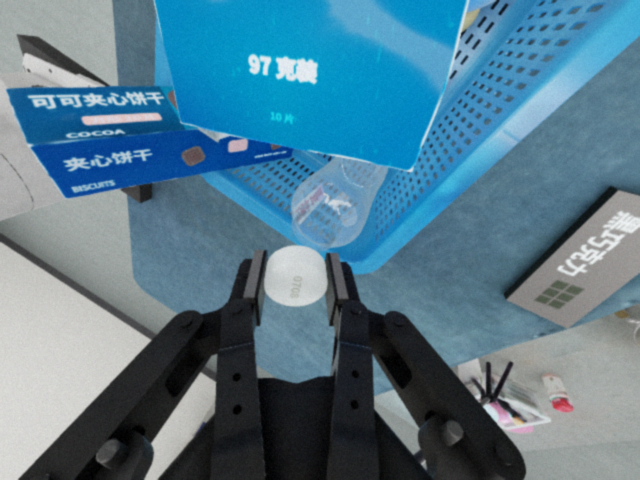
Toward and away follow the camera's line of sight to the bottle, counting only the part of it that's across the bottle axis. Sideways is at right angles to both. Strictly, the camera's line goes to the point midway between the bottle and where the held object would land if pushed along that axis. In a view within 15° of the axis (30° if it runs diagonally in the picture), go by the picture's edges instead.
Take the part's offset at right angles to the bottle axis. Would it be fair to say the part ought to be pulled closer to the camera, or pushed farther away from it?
pulled

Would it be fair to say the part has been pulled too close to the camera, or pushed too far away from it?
pushed

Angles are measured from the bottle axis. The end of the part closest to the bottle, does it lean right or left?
It leans left.

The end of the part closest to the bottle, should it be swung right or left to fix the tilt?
It should be swung right.
